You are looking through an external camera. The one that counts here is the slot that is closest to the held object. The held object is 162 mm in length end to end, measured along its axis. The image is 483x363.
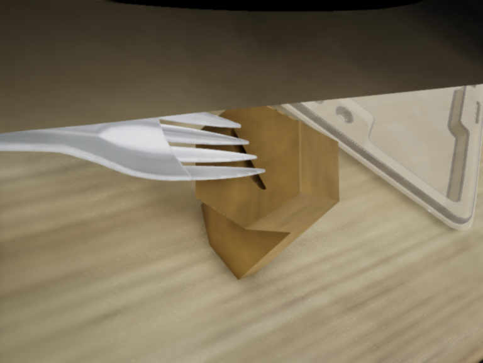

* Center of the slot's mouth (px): (245,160)
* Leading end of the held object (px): (252,149)
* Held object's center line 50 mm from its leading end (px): (125,138)
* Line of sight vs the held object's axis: 39°
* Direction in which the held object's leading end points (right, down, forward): [0.64, 0.01, 0.77]
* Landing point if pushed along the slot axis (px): (257,150)
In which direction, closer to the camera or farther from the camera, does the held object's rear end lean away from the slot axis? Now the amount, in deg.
Farther, 10°
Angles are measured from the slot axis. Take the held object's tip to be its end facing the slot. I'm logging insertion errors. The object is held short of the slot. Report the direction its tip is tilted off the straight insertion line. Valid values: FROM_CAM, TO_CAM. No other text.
TO_CAM
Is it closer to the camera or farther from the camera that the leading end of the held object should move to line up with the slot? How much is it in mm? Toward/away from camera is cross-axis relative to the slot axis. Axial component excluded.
Farther, 3.0 mm
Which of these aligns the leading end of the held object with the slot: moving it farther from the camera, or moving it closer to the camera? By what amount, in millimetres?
Farther, 3.0 mm
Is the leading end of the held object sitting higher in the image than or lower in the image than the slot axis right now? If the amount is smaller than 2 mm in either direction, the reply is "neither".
Higher
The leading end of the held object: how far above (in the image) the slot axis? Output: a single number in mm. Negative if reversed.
+4.2
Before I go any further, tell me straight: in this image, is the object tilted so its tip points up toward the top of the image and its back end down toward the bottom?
Yes
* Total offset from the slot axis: 5.2 mm
